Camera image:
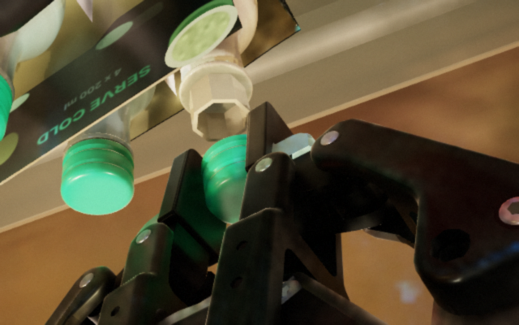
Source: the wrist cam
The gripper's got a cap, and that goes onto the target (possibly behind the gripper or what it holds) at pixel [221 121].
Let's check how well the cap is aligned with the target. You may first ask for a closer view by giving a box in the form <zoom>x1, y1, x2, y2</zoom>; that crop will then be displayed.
<zoom>160, 70, 320, 230</zoom>
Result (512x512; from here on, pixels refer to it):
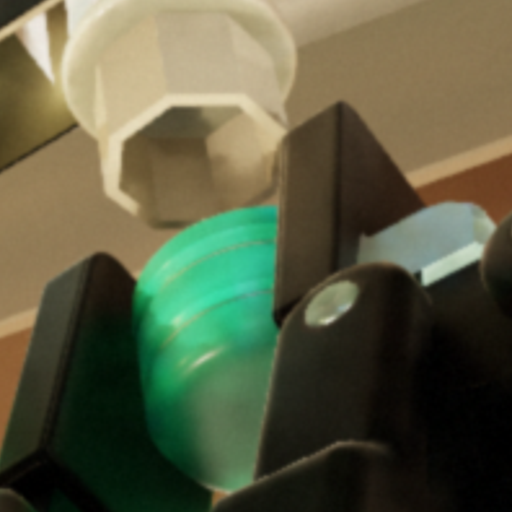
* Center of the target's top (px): (197, 164)
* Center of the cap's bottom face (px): (255, 297)
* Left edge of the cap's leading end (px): (132, 321)
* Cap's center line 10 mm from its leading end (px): (270, 368)
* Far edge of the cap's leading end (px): (270, 378)
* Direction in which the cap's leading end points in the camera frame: [-0.17, -0.70, 0.69]
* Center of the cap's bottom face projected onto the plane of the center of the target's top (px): (235, 202)
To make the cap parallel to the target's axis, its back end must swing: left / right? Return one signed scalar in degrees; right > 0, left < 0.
0.1
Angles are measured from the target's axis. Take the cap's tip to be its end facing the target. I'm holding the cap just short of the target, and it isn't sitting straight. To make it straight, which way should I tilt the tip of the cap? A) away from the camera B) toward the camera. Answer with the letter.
B
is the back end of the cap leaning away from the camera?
no
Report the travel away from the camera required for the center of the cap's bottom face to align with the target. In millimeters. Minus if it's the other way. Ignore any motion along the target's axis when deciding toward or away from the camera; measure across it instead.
-6.5
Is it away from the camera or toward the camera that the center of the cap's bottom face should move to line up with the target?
Toward
